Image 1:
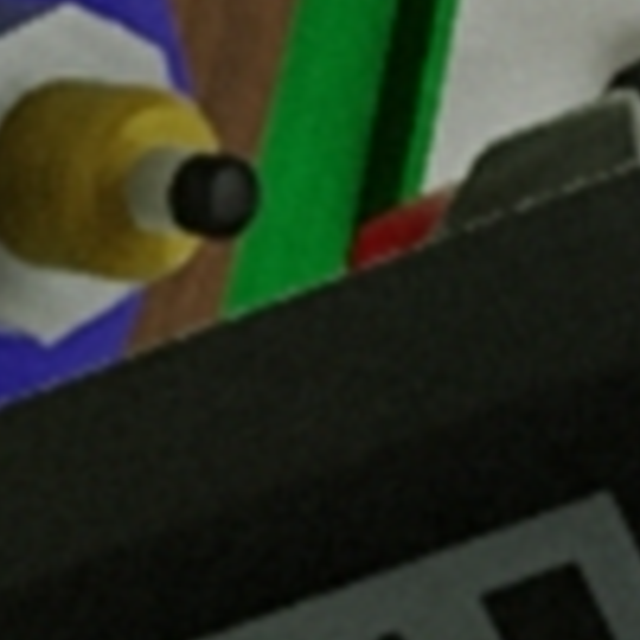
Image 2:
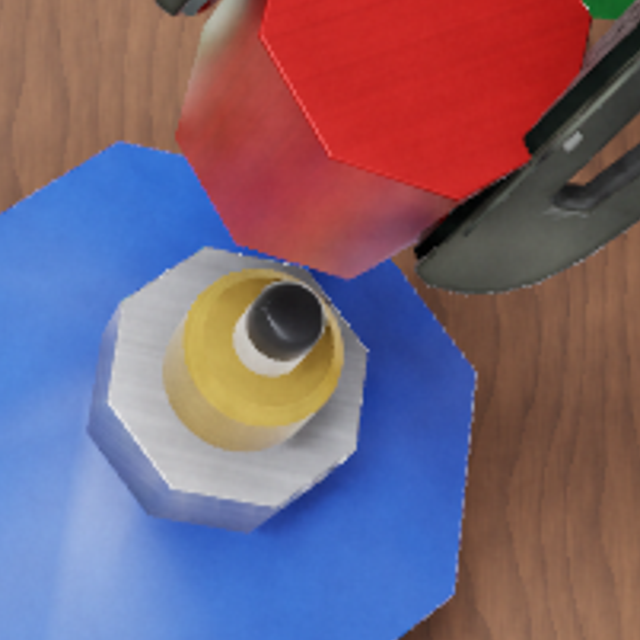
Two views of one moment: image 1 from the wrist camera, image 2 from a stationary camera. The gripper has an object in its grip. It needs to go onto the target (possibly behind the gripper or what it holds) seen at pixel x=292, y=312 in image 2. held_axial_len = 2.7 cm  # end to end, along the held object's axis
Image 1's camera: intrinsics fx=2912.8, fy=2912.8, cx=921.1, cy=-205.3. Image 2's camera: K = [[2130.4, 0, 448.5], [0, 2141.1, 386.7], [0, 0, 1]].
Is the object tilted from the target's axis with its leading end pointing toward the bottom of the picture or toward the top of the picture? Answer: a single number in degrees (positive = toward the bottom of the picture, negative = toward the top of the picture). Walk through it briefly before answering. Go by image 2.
Leading end at (324, 128)
20 mm back along its center line: (400, 55)
If it were straight, that would be at (395, 27)
The difference has a component of 26.1 px toward the bottom of the picture
At about 12.22 px/mm, that's 26.1 / 12.22 = 2.1 mm
Its back end leans asin(2.1 / 20) = 6° that way, so its leading end points toward the top of the picture
=> -6

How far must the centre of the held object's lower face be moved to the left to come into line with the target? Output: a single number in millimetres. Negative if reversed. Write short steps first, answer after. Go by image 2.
Leading end at (324, 128), target at (292, 312)
Gap along the axis ≈ 22.2 mm
Pushed straight on, it lands at (261, 219)
Its miss has a component of 33.1 px to the left
Scale that way ≈ 10.54 px/mm
Offset = 33.1 / 10.54 = 3.1 mm
=> -3.1

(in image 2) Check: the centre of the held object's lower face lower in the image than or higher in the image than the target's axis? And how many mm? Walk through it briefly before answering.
Leading end at (324, 128), target at (292, 312)
Gap along the axis ≈ 22.2 mm
Pushed straight on, it lands at (261, 219)
Its miss has a component of 89.9 px toward the top of the picture
Scale that way ≈ 10.21 px/mm
Offset = 89.9 / 10.21 = 8.8 mm
=> 8.8 mm higher
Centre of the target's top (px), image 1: (237, 198)
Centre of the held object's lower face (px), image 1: (441, 355)
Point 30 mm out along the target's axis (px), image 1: (521, 241)
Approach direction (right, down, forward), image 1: [-0.82, -0.02, 0.57]
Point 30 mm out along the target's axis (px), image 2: (387, 199)
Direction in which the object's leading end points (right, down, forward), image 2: [-0.34, 0.16, 0.93]
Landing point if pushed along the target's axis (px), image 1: (235, 317)

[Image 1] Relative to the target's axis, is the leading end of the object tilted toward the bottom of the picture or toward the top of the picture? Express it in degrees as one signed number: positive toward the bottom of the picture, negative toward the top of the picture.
6

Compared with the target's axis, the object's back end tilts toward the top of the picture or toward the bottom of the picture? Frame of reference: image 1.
Up
